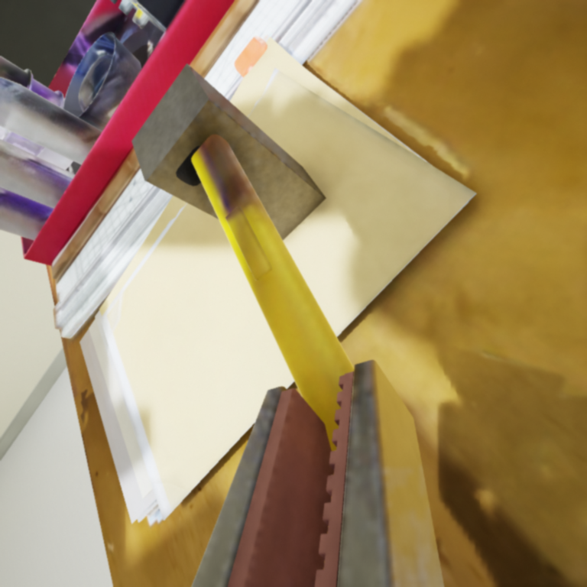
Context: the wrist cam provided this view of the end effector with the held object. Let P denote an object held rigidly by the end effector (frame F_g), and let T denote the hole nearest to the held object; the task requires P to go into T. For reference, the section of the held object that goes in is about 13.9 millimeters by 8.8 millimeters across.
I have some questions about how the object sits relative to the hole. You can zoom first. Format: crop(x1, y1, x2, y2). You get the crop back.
crop(120, 50, 330, 260)
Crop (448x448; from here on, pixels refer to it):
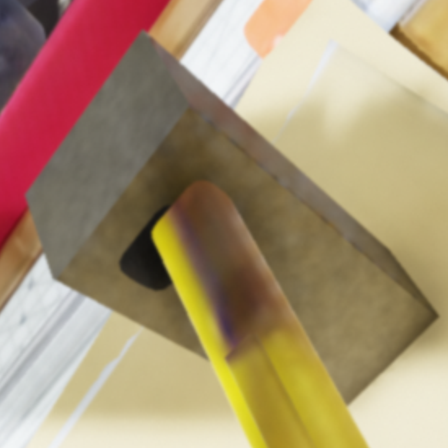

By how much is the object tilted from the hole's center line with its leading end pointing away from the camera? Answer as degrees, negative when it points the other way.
-6

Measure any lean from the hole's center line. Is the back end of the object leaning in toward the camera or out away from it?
away

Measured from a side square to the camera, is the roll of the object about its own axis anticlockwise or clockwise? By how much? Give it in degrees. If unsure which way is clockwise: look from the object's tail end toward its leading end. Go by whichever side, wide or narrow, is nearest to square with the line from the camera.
25° anticlockwise
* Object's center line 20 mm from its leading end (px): [228, 290]

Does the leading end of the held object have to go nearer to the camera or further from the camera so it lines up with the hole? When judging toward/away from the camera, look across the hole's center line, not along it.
Further
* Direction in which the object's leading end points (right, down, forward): [-0.42, -0.79, 0.44]
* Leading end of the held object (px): [188, 211]
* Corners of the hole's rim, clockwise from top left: [167, 197], [215, 231], [161, 296], [111, 268]
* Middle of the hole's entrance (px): [164, 249]

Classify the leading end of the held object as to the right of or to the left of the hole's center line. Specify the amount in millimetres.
6.5 mm right

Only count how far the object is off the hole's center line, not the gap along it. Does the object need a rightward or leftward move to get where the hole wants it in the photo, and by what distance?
Leftward, 6.5 mm
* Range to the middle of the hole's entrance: 14.6 cm
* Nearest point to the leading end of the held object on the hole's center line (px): [166, 253]
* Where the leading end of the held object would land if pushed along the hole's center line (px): [186, 208]
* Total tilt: 6°
